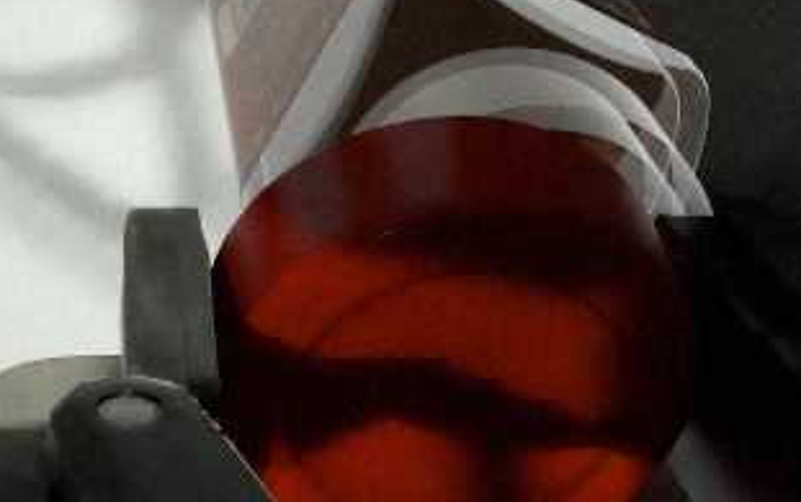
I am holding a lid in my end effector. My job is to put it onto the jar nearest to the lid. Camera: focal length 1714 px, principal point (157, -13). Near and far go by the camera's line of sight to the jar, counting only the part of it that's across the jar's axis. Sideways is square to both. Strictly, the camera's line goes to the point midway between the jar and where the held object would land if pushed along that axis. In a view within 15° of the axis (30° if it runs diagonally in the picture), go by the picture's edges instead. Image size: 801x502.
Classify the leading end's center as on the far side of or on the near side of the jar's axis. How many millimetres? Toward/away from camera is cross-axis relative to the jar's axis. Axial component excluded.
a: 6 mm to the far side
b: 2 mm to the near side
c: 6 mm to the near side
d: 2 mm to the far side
c

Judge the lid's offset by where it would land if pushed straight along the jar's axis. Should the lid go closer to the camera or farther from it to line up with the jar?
Farther

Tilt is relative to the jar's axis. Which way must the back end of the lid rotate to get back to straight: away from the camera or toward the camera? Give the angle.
Toward the camera, 9°

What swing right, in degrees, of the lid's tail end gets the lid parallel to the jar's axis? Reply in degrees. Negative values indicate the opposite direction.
4

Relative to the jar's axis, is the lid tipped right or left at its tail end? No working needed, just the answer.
Left

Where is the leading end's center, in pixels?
(432, 303)

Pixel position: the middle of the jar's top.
(532, 278)

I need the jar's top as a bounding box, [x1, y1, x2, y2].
[346, 106, 719, 437]

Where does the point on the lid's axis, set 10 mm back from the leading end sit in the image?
(451, 375)

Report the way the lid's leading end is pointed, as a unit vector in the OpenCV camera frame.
[-0.03, -0.50, 0.86]

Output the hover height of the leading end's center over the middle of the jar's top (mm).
8

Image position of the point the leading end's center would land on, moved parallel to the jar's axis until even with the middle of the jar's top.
(418, 263)

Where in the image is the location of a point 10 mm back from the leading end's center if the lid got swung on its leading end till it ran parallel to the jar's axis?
(452, 360)
